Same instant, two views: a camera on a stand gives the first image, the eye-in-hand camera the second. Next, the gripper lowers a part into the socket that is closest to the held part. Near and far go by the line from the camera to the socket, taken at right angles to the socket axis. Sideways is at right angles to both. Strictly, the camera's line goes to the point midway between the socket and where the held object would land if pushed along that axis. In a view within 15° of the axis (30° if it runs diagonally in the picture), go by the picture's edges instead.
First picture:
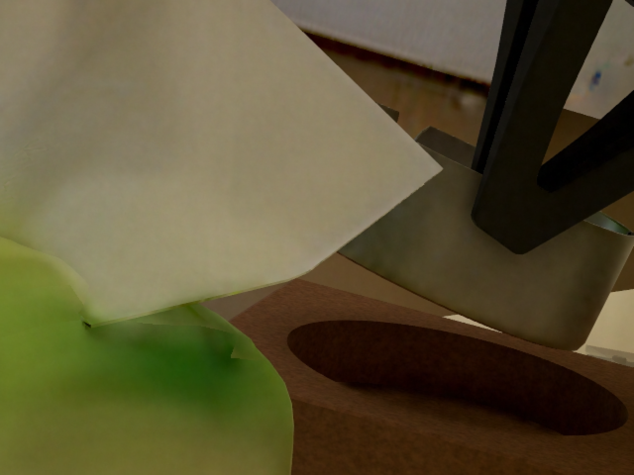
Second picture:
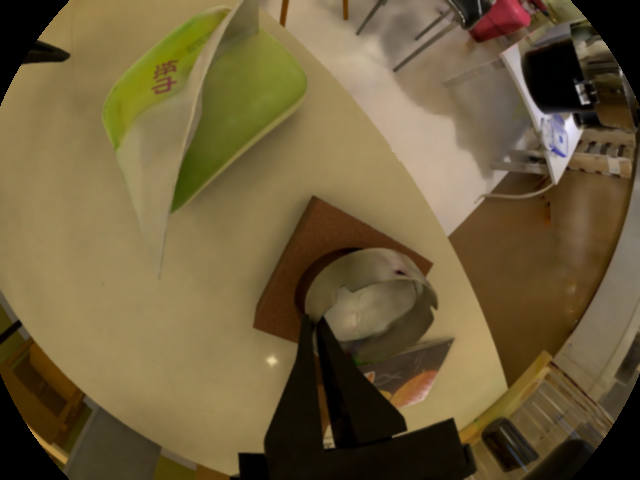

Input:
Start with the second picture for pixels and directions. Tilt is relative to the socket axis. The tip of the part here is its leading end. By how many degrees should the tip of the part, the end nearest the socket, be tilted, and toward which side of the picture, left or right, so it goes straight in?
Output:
7° to the left
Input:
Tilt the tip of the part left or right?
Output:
Left
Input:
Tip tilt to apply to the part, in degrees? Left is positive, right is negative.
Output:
+7°
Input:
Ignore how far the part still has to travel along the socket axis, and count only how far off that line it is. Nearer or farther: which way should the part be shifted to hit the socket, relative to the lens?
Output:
Farther
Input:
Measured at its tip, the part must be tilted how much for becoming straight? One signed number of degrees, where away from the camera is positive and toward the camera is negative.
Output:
+12°
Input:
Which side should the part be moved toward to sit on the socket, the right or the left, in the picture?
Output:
left
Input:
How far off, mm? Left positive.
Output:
-10.7 mm
